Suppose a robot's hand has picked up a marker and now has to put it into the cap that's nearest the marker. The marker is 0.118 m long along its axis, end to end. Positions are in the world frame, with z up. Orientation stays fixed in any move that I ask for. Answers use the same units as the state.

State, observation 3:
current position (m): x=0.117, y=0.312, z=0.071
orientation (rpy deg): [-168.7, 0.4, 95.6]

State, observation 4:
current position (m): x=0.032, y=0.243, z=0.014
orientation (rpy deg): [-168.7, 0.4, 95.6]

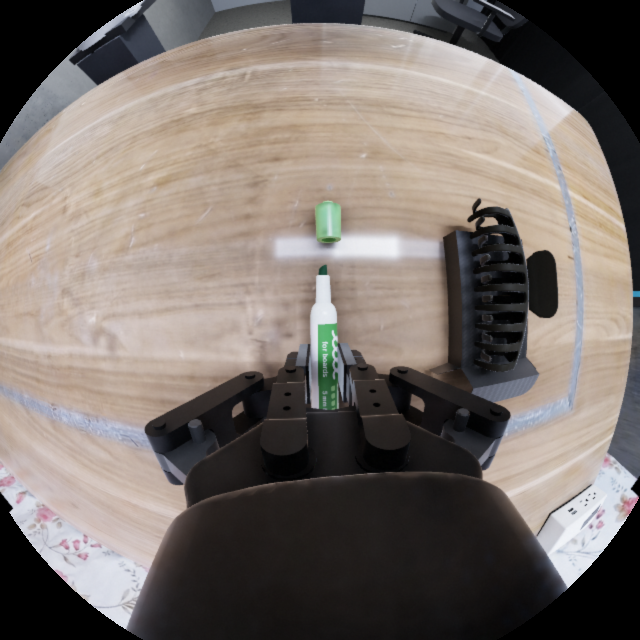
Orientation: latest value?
[-168.7, 0.4, 95.6]
